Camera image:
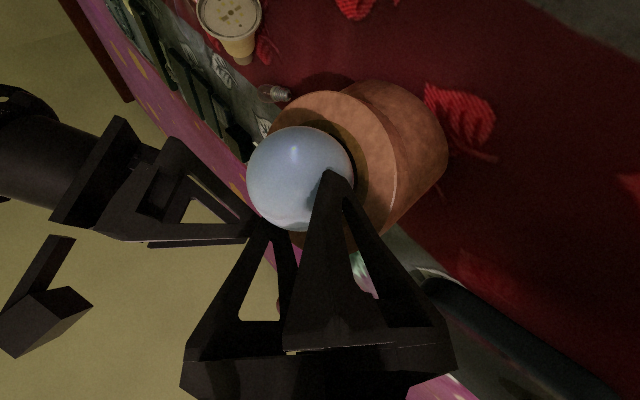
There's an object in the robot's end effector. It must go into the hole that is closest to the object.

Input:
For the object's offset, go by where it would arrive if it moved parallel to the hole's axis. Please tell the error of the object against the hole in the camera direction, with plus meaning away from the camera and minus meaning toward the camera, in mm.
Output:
-6 mm
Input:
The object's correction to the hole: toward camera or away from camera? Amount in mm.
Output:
Away from camera, 6 mm.
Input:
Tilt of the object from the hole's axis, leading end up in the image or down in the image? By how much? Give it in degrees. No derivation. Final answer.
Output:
up, 1.4°
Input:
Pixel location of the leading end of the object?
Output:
(313, 177)
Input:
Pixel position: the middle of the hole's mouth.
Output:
(315, 177)
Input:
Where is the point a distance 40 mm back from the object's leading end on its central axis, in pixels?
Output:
(264, 184)
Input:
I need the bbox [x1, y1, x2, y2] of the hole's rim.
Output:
[281, 130, 357, 222]
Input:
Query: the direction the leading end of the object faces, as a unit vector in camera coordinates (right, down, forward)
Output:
[0.58, -0.16, 0.80]
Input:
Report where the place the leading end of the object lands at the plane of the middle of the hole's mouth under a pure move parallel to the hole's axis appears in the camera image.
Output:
(322, 176)
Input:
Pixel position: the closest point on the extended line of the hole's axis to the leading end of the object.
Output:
(306, 178)
